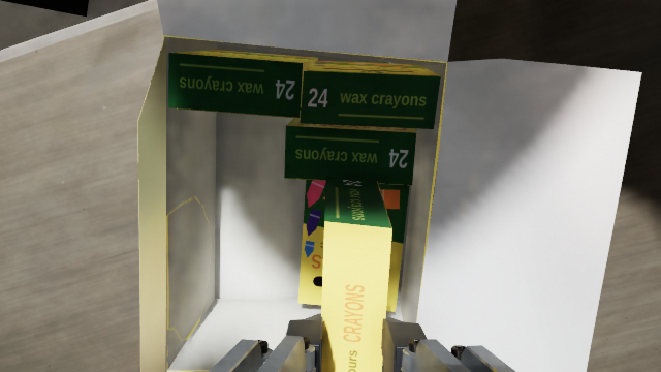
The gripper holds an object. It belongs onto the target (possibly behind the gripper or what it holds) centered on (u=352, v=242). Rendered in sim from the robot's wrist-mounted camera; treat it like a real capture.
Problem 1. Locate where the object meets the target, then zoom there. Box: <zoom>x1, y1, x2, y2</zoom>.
<zoom>190, 42, 520, 372</zoom>
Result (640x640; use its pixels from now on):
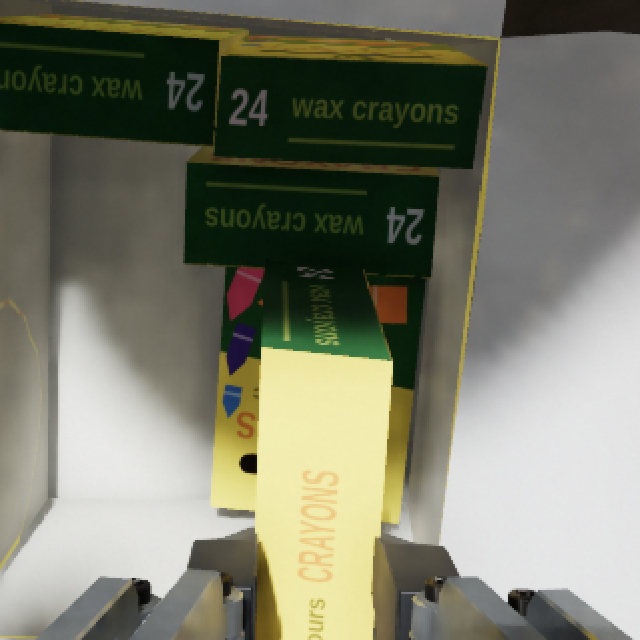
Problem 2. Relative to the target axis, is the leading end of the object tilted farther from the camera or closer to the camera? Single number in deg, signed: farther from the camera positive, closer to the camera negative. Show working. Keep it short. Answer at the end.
Leading end at (306, 428)
50 mm back along its center line: (301, 520)
If it were straight, that would be at (305, 508)
The difference has a component of 11.9 px farther from the camera
At about 4.0 px/mm, that's 11.9 / 4.0 = 3.0 mm
Its rear end leans asin(3.0 / 50) = 3° that way, so its leading end points closer to the camera
Final answer: -3
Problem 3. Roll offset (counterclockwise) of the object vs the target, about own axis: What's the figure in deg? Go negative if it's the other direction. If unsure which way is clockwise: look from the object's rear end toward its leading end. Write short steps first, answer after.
Across its leading end, its midline runs from (258, 426) to (354, 431)
Matched to the target, that would run from (258, 424) to (353, 433)
So it's rolled about 2° counterclockwise
Final answer: 2
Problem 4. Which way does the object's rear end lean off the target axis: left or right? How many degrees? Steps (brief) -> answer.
Leading end at (306, 428)
50 mm back along its center line: (301, 520)
If it were straight, that would be at (305, 508)
The difference has a component of 3.4 px left
At about 4.34 px/mm, that's 3.4 / 4.34 = 0.8 mm
Its rear end leans asin(0.8 / 50) = 1° that way, so its leading end points right
Final answer: 1° left
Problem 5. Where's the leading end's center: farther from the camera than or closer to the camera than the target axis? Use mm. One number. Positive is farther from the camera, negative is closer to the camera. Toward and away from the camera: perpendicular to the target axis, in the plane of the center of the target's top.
-12.1
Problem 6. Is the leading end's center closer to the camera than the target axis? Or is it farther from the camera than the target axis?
Closer
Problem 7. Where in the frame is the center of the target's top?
(315, 388)
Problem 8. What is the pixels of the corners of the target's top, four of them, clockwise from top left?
(226, 246), (429, 264), (398, 523), (207, 505)
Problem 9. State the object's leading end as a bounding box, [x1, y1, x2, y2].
[253, 260, 364, 582]
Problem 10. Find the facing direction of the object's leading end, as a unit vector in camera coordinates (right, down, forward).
[0.05, -0.28, 0.96]
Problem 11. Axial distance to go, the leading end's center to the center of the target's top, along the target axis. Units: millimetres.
68.6 mm
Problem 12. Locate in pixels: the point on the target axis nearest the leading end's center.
(316, 469)
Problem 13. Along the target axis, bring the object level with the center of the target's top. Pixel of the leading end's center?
(307, 355)
